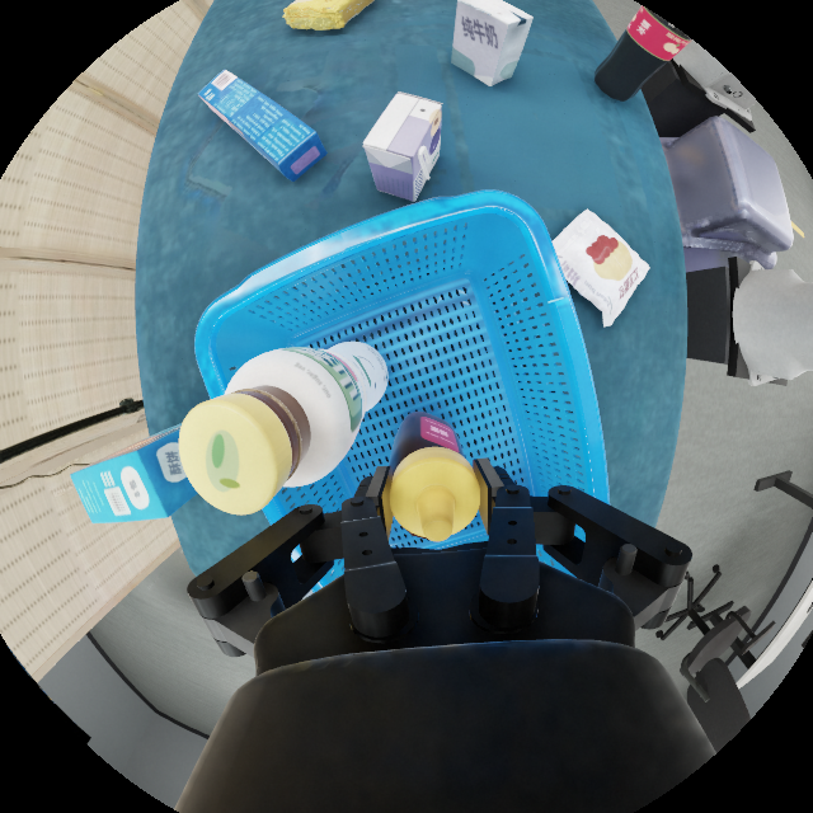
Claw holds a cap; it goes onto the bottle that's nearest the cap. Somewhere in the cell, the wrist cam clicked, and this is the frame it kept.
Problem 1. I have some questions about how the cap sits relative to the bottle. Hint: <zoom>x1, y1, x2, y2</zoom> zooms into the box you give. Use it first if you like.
<zoom>330, 300, 590, 560</zoom>
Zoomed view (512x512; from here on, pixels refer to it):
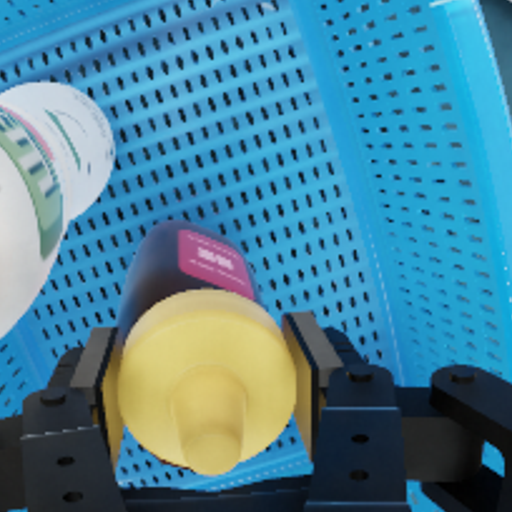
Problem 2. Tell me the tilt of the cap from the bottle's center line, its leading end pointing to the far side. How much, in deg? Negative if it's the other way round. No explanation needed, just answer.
1
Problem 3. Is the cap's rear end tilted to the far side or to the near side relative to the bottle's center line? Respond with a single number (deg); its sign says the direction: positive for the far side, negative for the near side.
-1
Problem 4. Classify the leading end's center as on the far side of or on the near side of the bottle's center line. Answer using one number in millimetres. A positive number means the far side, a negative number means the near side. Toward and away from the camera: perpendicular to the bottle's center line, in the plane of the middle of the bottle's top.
-24.7
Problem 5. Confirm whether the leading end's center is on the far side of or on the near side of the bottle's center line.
Near side
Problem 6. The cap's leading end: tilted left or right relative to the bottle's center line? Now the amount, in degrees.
0°
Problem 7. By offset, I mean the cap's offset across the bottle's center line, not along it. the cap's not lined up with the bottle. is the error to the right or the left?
to the right
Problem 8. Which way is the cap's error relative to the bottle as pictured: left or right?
Right
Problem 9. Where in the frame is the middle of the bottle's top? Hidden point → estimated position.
[195, 421]
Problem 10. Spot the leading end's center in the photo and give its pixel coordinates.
[205, 366]
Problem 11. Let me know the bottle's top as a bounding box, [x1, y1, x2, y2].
[133, 367, 257, 470]
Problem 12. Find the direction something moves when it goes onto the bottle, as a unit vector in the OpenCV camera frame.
[0.04, -0.22, 0.98]
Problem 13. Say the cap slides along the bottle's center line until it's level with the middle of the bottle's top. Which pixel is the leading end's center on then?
[203, 342]
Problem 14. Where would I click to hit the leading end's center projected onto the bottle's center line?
[197, 449]
